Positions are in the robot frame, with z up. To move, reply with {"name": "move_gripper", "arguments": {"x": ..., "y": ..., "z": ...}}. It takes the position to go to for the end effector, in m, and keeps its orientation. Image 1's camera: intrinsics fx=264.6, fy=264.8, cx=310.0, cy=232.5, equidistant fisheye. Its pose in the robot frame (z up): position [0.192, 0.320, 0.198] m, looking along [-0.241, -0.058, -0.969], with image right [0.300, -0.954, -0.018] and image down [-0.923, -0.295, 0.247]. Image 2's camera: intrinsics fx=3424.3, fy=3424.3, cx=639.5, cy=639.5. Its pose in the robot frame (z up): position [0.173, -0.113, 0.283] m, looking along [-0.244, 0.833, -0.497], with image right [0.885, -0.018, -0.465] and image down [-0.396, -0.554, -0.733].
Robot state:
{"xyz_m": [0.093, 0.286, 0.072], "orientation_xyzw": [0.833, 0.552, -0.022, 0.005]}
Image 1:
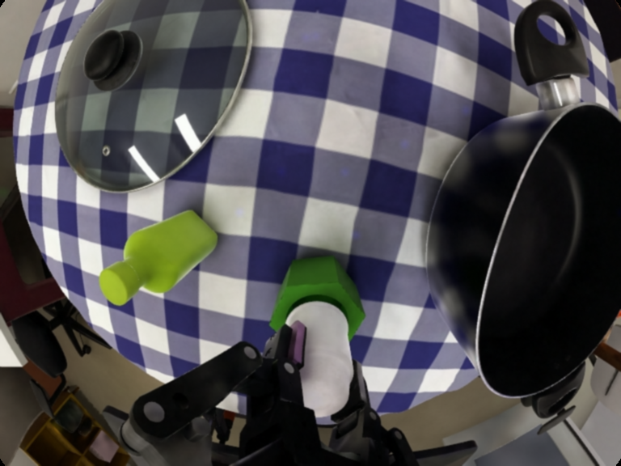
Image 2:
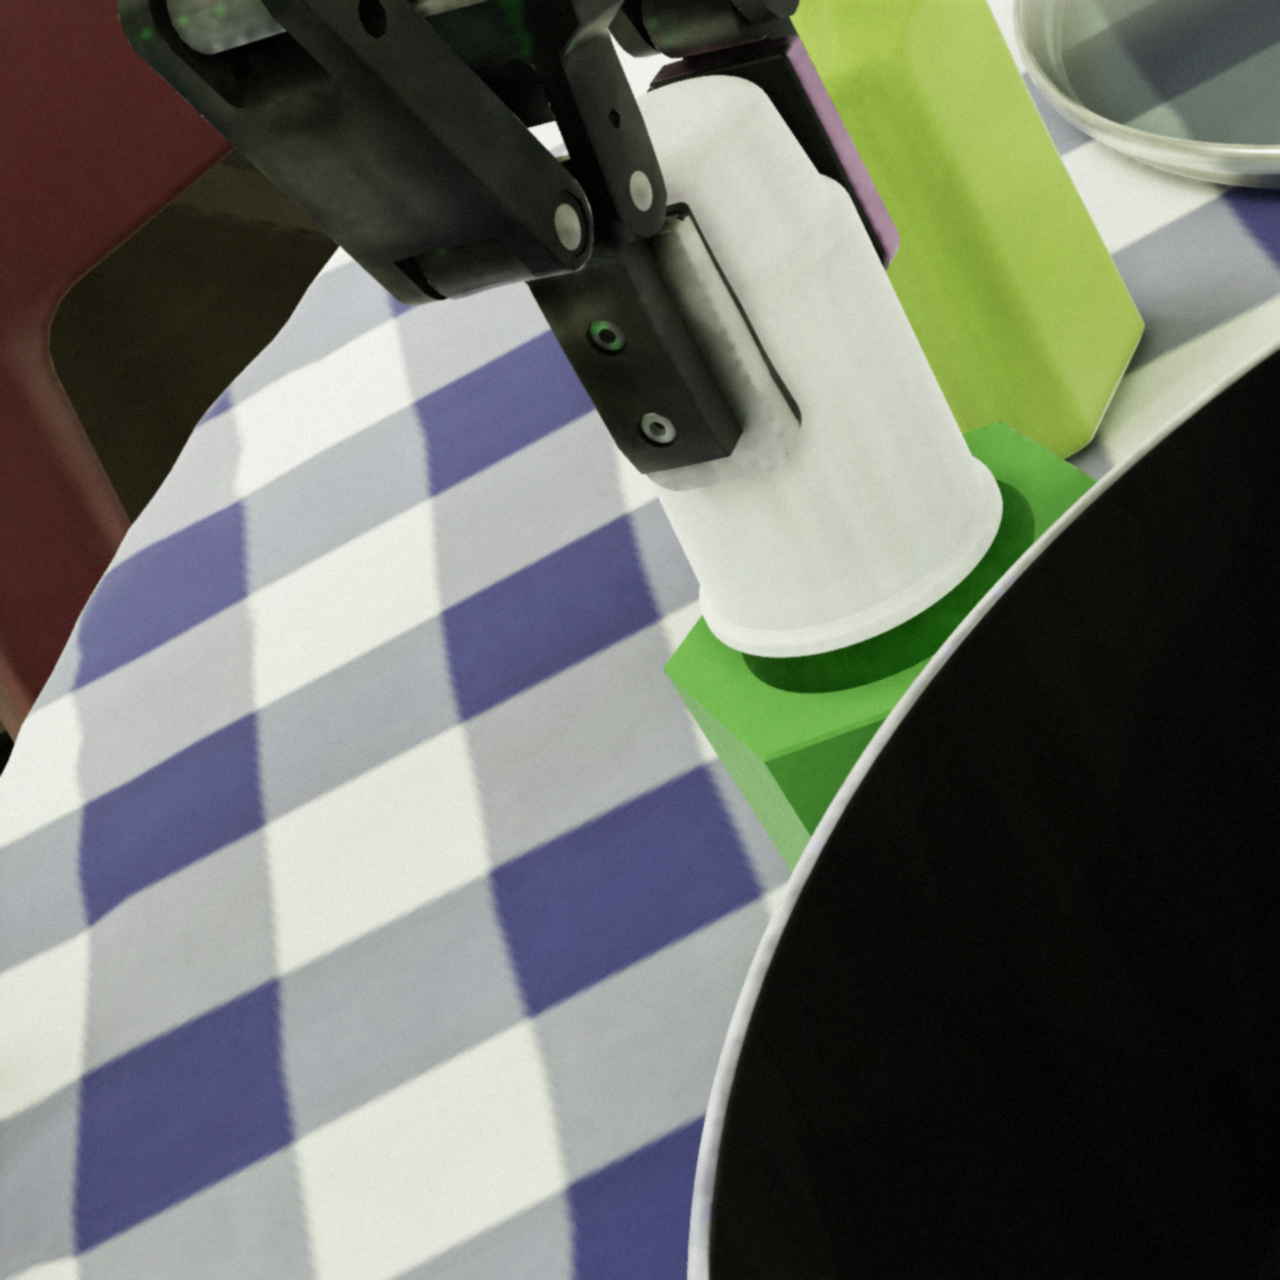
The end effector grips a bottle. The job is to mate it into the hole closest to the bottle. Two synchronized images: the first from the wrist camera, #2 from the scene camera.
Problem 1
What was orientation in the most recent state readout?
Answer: [0.833, 0.552, -0.022, 0.005]
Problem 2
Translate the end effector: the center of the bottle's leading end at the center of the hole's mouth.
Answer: {"name": "move_gripper", "arguments": {"x": 0.095, "y": 0.286, "z": 0.066}}
